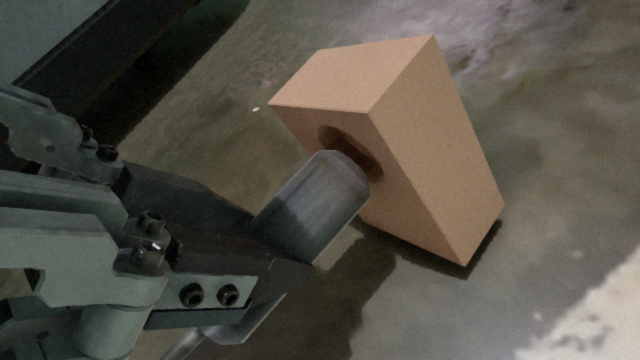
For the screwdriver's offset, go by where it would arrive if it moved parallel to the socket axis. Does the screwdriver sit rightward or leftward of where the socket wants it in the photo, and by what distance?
Rightward, 3.3 mm
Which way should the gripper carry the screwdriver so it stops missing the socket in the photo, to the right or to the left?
It should carry it to the left.
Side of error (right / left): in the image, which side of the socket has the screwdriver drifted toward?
Right
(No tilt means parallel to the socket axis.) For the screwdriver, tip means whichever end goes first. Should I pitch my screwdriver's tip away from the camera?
Yes.
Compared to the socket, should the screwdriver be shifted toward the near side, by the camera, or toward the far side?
Toward the near side, 3.6 mm.
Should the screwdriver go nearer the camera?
Yes
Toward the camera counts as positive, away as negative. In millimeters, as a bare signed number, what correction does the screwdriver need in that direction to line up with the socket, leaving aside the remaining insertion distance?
3.6
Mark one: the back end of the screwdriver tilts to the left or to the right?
left
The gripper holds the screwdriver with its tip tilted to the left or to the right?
The tip is tilted to the right.
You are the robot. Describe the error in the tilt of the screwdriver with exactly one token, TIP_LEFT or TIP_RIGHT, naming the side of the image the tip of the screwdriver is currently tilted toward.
TIP_RIGHT
